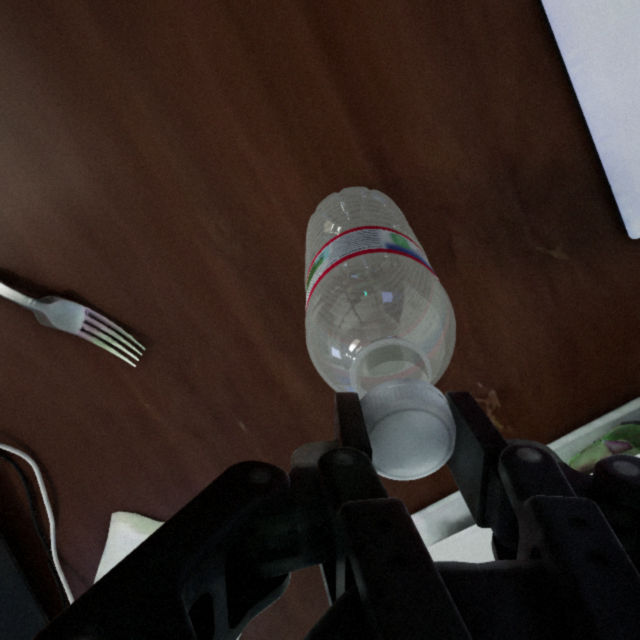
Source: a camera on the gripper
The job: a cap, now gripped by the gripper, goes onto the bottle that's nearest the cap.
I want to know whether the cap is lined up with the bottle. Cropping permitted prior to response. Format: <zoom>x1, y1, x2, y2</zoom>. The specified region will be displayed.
<zoom>280, 310, 480, 510</zoom>
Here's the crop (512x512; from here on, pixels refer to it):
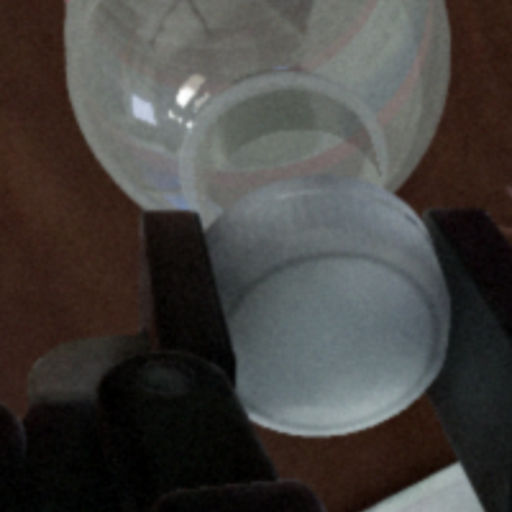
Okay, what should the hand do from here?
Move the cap 8.1 mm further from the camera. Then guide it straight on.
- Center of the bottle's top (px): [294, 208]
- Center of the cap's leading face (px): [311, 278]
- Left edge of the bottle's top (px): [204, 229]
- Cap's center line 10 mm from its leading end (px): [325, 333]
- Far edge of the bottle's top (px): [312, 282]
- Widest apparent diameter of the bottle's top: 184 px
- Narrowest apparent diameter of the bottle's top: 154 px
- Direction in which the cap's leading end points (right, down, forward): [-0.03, -0.44, 0.90]
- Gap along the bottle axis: 27.3 mm
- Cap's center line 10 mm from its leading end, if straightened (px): [324, 332]
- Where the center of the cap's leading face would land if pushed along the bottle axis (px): [281, 158]
